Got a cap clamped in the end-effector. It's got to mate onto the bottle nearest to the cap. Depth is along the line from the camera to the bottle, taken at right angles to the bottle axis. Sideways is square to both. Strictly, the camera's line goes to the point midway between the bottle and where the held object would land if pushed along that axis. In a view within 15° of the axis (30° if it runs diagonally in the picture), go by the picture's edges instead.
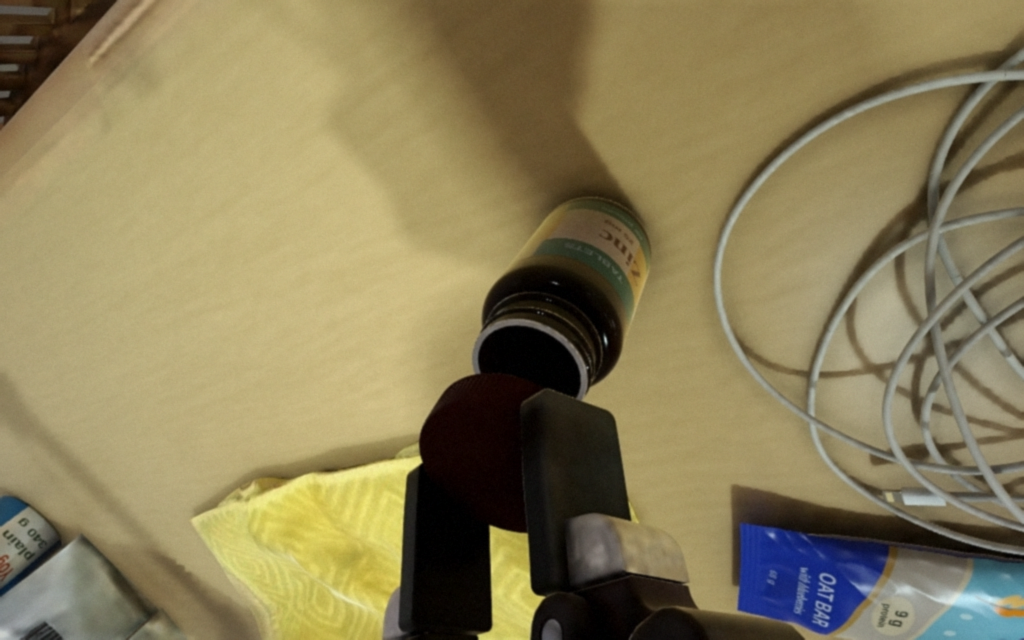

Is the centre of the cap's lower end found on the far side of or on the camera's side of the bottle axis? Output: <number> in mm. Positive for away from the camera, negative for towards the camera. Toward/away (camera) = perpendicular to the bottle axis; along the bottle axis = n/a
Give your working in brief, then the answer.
Leading end at (512, 441), bottle at (527, 372)
Gap along the axis ≈ 29.8 mm
Pushed straight on, it lands at (548, 370)
Its miss has a component of 11.6 px towards the camera
Scale that way ≈ 2.65 px/mm
Offset = 11.6 / 2.65 = 4.4 mm
Answer: -4.4
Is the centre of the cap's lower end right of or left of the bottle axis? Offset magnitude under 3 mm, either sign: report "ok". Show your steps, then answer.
Leading end at (512, 441), bottle at (527, 372)
Gap along the axis ≈ 29.8 mm
Pushed straight on, it lands at (548, 370)
Its miss has a component of 17.6 px right
Scale that way ≈ 3.5 px/mm
Offset = 17.6 / 3.5 = 5.0 mm
Answer: Right
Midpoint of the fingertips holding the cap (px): (501, 438)
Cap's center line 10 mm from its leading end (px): (497, 471)
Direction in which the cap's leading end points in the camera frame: [0.35, -0.52, 0.78]
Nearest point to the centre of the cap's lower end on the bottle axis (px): (489, 442)
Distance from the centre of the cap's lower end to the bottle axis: 6.6 mm
